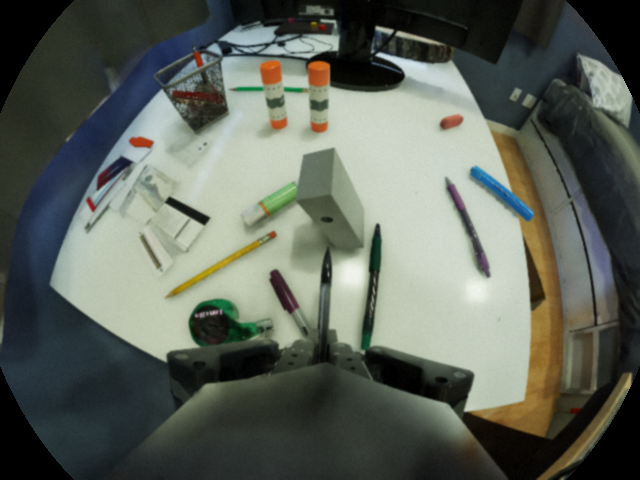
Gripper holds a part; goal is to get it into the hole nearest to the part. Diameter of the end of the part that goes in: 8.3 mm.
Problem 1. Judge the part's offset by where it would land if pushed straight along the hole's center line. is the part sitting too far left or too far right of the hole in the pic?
too far right
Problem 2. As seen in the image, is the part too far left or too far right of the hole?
Too far right
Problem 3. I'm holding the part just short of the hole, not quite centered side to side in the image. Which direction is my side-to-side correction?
Leftward.
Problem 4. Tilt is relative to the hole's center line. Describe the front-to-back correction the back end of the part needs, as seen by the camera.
Leaning toward the camera
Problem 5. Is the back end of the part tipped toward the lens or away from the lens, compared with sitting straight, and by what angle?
Away from the lens, 4°
